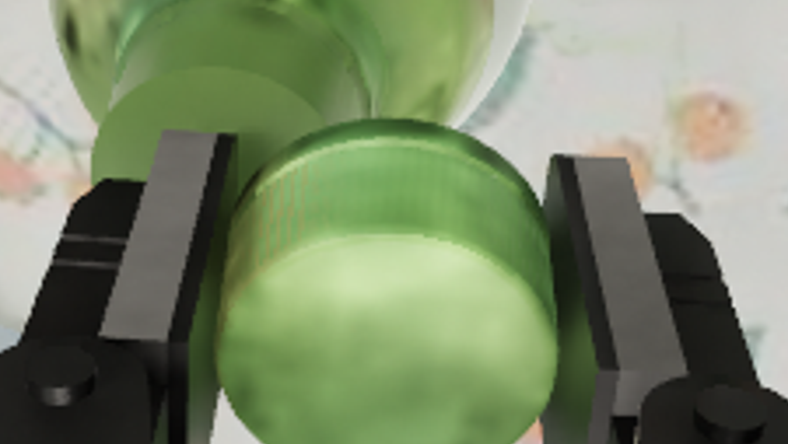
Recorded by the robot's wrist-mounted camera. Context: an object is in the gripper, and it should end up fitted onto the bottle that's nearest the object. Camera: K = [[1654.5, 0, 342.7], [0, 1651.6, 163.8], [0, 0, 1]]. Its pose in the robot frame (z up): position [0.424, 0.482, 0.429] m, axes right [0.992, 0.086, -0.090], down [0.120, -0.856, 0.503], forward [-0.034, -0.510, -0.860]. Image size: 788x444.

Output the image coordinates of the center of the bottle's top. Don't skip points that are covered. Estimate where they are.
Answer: (219, 183)
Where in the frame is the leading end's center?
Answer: (388, 251)
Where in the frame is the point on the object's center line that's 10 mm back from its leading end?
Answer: (386, 319)
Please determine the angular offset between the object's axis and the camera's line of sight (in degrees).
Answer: 37.3 deg
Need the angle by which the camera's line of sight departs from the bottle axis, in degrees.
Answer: 32.4 deg
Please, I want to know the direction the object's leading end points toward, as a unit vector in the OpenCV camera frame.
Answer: [0.03, -0.56, 0.83]
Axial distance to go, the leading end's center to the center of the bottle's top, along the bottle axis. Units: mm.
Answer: 4.6 mm
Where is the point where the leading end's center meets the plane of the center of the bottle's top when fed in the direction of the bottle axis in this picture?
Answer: (391, 225)
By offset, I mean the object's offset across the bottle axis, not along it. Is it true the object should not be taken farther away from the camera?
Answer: Yes
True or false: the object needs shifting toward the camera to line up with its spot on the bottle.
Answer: True
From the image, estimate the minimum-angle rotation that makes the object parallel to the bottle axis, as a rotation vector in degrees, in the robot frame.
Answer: [-4, -3, 0]
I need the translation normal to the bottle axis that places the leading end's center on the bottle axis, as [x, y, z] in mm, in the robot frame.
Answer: [-16.9, 2.3, 0.0]
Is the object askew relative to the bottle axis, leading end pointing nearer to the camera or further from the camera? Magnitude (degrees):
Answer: Nearer, 3.3 deg
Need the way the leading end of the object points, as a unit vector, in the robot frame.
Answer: [-0.06, 0.06, -1.00]
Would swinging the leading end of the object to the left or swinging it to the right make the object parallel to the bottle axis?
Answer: Right
